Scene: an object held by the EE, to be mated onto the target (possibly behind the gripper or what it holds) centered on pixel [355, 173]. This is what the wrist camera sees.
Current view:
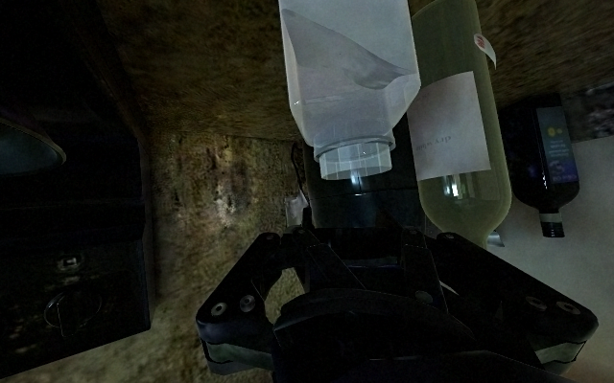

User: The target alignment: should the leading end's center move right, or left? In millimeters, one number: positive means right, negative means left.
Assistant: 10.8

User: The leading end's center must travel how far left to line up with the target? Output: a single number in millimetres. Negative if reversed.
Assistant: -10.8

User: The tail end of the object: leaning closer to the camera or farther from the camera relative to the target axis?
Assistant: closer

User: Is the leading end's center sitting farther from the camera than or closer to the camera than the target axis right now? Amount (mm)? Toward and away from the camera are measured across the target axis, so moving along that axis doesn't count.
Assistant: Can't tell exactly from this view: probably between 1.0 mm farther and 22.0 mm farther. I'd look again from closer, or from another side.

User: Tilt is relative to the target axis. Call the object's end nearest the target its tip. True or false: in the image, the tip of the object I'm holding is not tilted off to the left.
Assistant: True

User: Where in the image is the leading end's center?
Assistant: [347, 228]

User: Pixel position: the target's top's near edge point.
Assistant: [356, 168]

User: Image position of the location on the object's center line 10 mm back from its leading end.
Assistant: [348, 241]

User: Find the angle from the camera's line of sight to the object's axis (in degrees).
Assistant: 89

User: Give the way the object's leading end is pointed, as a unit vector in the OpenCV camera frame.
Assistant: [-0.01, -0.98, 0.20]

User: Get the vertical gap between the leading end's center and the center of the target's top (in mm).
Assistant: 39.0

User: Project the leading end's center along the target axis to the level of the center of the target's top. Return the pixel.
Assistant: [341, 177]

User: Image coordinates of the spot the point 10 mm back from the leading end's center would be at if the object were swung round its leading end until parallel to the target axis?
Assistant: [349, 241]

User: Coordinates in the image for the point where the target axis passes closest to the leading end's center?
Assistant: [362, 228]
